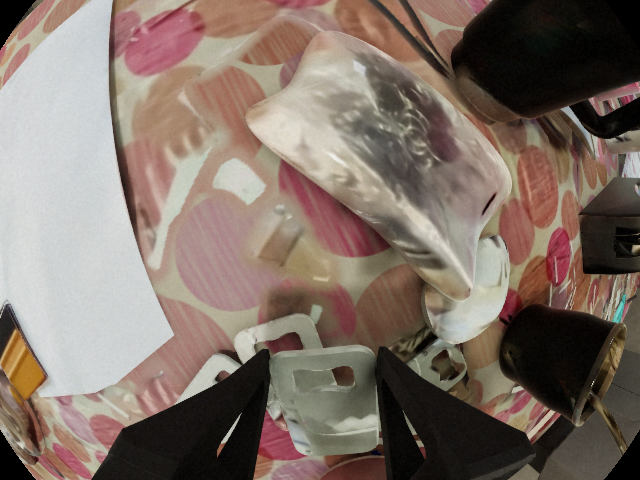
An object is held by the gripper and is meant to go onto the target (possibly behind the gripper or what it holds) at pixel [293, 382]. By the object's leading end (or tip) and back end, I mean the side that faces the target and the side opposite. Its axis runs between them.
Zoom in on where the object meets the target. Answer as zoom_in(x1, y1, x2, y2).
zoom_in(160, 180, 460, 480)
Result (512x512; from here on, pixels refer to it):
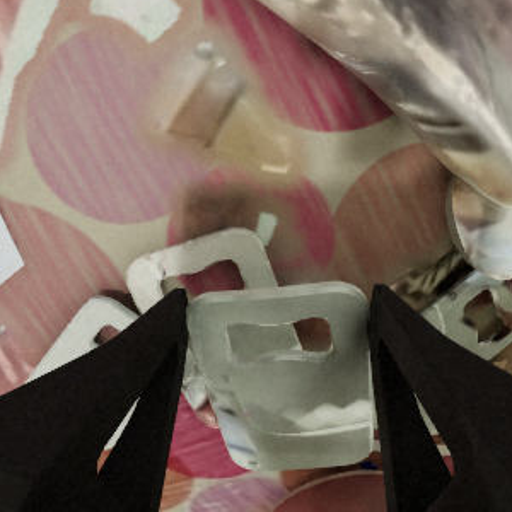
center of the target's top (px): [227, 345]
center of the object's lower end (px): [290, 391]
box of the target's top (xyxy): [127, 233, 317, 428]
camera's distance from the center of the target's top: 16.4 cm
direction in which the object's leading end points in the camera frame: [0.04, -0.18, 0.98]
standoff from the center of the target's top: 29.4 mm
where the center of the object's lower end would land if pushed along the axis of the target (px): [275, 342]
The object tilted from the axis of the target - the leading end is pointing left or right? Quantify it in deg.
12° right
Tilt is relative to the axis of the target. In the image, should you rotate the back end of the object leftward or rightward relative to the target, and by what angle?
Rightward, 12°
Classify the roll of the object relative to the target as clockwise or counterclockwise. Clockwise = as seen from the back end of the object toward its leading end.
clockwise
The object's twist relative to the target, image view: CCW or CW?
CW
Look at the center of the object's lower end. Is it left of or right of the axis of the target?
right
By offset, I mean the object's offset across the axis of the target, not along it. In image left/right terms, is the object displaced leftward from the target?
No
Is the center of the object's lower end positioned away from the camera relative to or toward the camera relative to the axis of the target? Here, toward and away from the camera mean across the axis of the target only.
away
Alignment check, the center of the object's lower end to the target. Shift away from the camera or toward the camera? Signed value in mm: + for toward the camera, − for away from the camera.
2.3
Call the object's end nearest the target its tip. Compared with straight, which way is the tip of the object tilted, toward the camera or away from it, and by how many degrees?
Toward the camera, 7°
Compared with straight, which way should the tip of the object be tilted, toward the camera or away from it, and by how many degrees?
Away from the camera, 7°
